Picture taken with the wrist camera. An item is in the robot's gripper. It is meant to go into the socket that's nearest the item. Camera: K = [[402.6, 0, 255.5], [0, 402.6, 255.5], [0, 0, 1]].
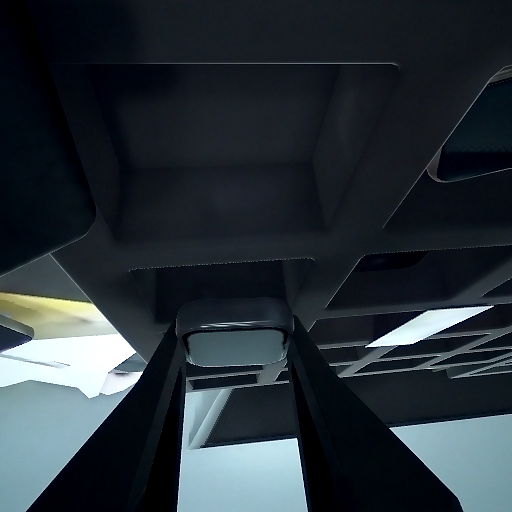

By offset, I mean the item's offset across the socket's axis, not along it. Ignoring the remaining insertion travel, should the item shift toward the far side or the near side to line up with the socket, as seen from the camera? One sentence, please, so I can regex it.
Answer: It should shift toward the far side.
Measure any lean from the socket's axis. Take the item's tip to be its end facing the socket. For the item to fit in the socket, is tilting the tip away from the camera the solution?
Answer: No
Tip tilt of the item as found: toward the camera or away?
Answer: As found, the tip is tilted 5° away from the camera.
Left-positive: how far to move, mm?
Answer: 3.8 mm
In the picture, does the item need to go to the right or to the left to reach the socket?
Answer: It needs to go to the left.
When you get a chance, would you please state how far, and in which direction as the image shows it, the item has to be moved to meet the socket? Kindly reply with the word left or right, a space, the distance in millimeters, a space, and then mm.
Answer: left 3.8 mm
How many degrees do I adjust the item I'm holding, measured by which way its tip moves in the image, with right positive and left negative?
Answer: -3°
